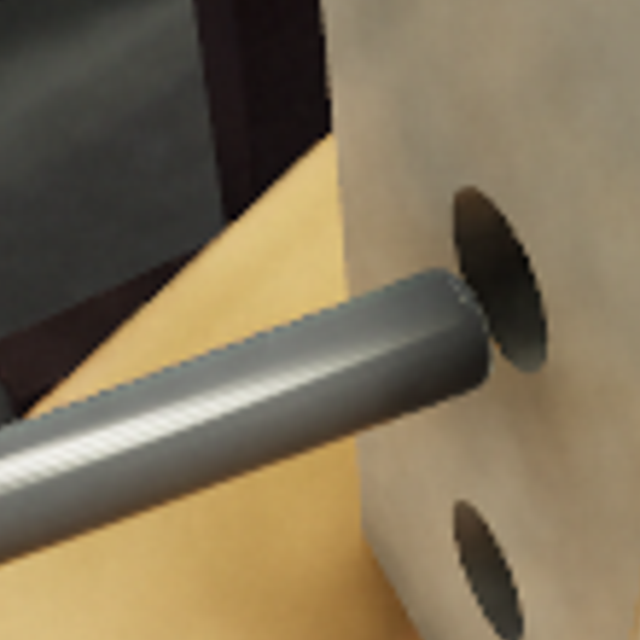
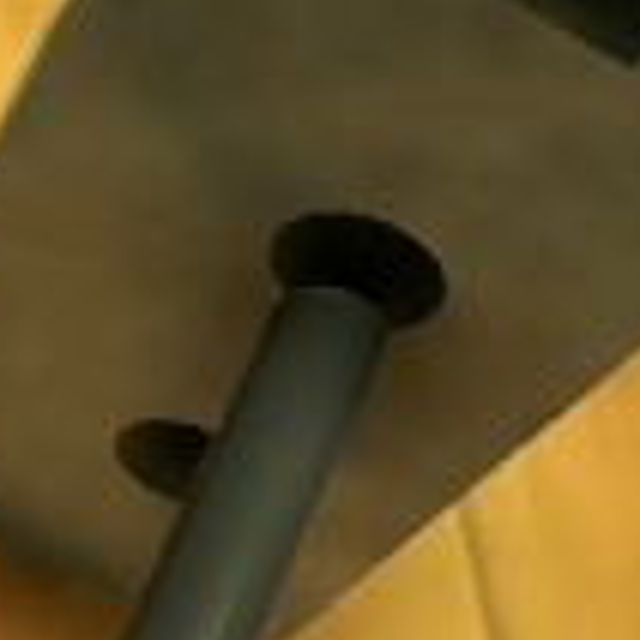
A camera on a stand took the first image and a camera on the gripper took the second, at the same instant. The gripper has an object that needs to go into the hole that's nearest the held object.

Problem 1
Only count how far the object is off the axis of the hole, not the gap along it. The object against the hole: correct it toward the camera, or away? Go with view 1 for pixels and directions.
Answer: toward the camera
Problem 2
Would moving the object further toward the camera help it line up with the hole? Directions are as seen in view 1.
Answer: Yes
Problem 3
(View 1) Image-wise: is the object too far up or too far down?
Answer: Too far down
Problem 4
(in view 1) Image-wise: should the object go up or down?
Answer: Up
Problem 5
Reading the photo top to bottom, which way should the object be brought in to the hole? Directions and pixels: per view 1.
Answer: Toward the top
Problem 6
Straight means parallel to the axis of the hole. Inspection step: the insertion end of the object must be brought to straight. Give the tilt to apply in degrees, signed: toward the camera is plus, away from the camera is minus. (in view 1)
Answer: -5°
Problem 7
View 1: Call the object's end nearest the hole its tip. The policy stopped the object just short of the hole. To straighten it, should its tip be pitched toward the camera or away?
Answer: Its tip should be pitched away from the camera.
